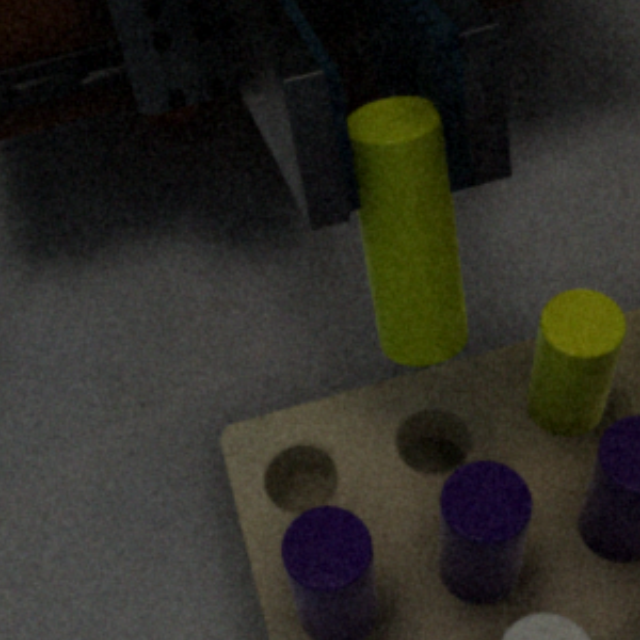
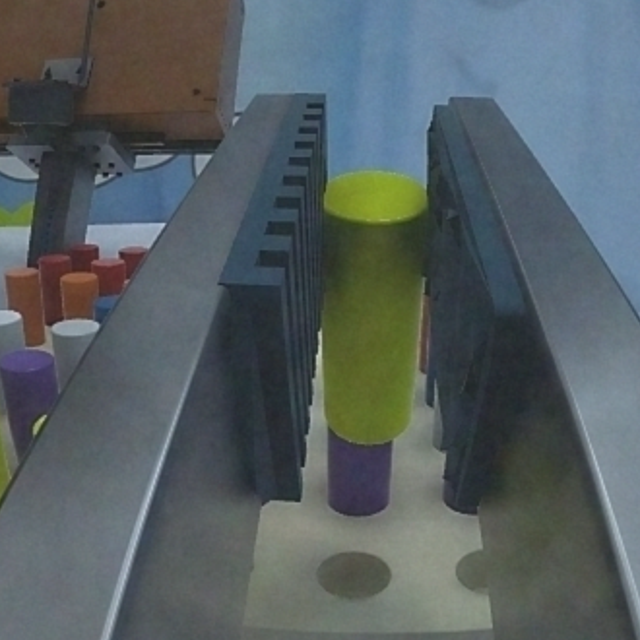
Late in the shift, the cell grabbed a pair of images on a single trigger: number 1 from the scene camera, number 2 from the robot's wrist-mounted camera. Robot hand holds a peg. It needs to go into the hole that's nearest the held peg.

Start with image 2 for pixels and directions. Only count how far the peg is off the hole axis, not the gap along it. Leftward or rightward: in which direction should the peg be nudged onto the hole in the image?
Leftward
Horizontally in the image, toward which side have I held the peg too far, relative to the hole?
The right.
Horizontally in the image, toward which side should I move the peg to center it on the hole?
The left.
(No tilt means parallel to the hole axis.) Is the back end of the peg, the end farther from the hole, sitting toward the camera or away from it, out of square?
Toward the camera
